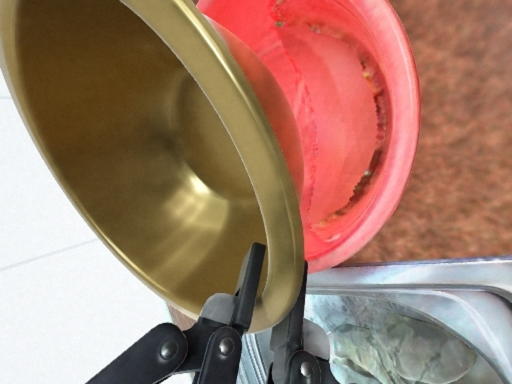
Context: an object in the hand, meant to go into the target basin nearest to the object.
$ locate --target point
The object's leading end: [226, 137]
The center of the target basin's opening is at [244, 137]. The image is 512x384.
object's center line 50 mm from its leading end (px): [176, 164]
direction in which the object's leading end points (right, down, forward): [0.54, -0.49, 0.69]
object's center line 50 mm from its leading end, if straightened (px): [166, 141]
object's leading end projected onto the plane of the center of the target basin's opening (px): [243, 136]

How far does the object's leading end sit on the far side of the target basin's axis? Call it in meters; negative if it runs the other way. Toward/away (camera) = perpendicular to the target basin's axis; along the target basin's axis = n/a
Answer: 0.001

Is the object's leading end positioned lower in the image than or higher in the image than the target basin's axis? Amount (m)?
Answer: higher, 0.001 m

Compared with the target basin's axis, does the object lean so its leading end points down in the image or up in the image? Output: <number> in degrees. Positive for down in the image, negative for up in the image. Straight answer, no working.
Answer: -16

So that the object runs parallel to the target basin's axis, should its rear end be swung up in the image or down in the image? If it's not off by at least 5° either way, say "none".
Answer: up

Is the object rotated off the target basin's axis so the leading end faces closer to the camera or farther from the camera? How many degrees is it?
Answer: farther, 5°

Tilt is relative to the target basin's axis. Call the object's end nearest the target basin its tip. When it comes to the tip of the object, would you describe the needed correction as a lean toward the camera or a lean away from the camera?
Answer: Toward
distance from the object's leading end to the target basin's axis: 0.002 m
